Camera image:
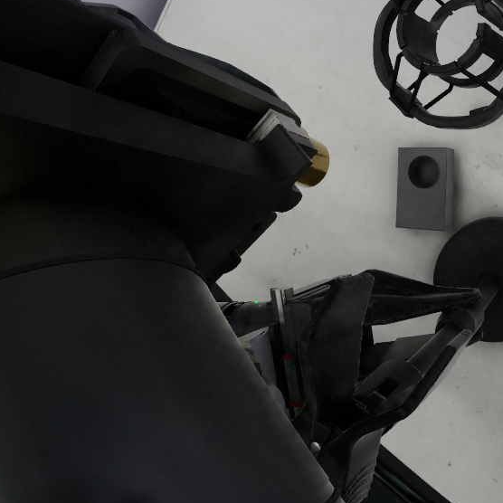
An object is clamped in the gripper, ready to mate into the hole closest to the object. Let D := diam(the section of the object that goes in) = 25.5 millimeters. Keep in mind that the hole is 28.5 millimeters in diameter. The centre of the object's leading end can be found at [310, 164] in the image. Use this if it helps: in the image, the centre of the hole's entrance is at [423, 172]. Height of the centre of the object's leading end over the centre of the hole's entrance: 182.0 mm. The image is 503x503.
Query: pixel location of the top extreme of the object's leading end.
[314, 140]

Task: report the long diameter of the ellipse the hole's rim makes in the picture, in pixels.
33 px

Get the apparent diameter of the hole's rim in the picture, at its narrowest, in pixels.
31 px

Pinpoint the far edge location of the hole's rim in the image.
[408, 171]

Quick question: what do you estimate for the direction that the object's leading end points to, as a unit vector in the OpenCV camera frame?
[0.61, 0.25, 0.75]

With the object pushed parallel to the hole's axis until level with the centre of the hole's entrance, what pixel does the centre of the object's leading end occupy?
[422, 170]

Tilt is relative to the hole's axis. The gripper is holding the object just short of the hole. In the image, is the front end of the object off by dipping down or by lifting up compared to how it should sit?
down

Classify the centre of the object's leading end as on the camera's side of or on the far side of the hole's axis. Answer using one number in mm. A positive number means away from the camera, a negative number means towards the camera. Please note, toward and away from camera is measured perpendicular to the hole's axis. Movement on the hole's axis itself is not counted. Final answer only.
1

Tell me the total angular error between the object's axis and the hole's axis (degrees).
13.2°
